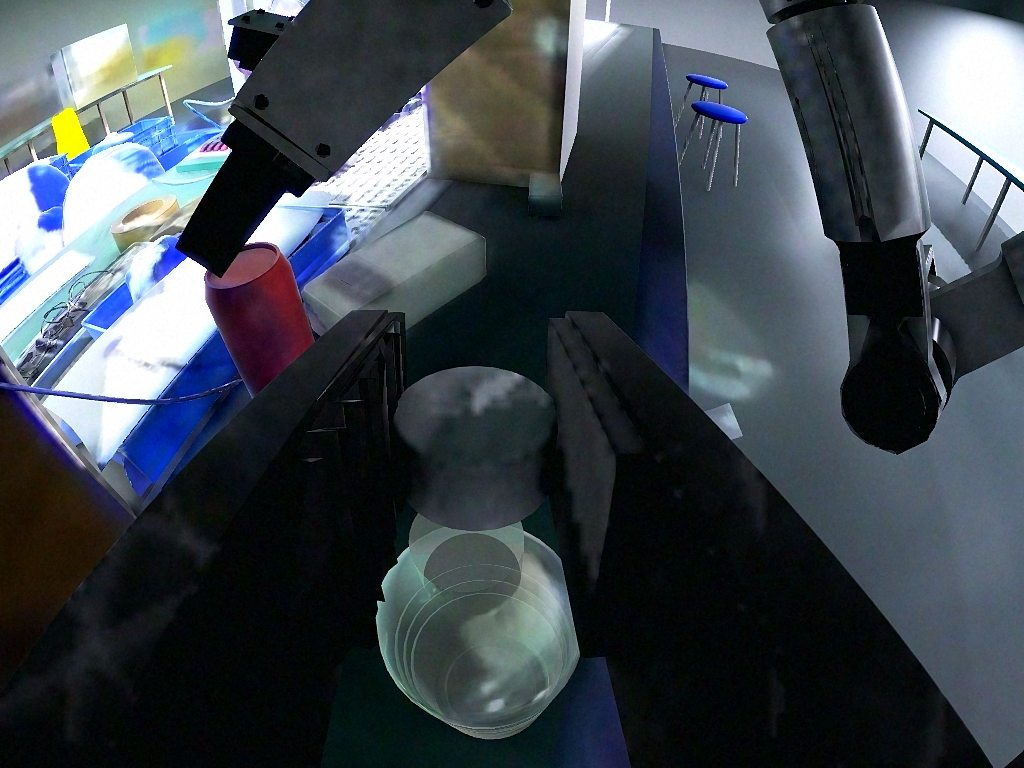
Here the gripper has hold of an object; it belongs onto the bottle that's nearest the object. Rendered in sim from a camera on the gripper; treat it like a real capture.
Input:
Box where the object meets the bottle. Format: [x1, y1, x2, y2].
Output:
[300, 370, 590, 660]
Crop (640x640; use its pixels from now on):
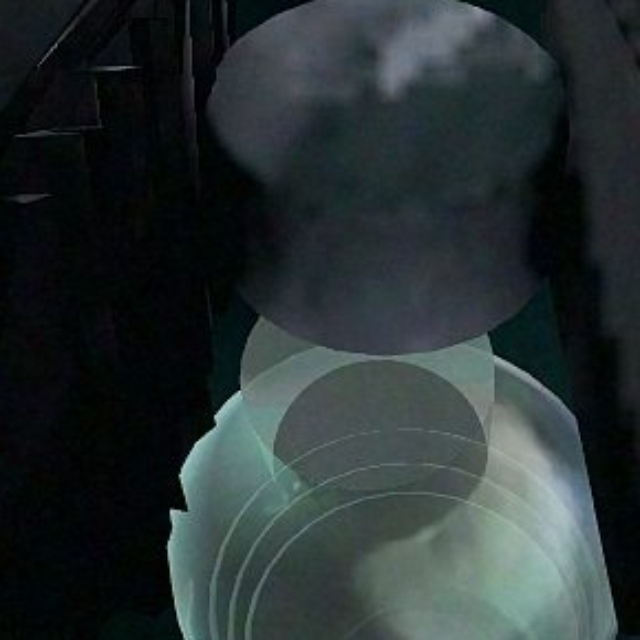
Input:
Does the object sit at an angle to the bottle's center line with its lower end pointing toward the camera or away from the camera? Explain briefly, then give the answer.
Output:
Lower end at [387, 234]
10 mm back along its center line: [386, 129]
If it were straight, that would be at [381, 154]
The difference has a component of 26.3 px away from the camera
At about 11.78 px/mm, that's 26.3 / 11.78 = 2.2 mm
Its upper end leans asin(2.2 / 10) = 13° that way, so its lower end points toward the camera
=> Toward
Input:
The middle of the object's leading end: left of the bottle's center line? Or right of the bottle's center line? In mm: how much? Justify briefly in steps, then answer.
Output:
Lower end at [387, 234], bottle at [366, 370]
Gap along the axis ≈ 16.8 mm
Pushed straight on, it lands at [396, 336]
Its miss has a component of 33.1 px right
Scale that way ≈ 11.57 px/mm
Offset = 33.1 / 11.57 = 2.9 mm
=> Right, 2.9 mm
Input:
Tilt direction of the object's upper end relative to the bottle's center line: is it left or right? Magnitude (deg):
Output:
Right, 3°
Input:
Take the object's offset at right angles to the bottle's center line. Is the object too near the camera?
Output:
No
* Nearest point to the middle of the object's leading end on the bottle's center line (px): [352, 273]
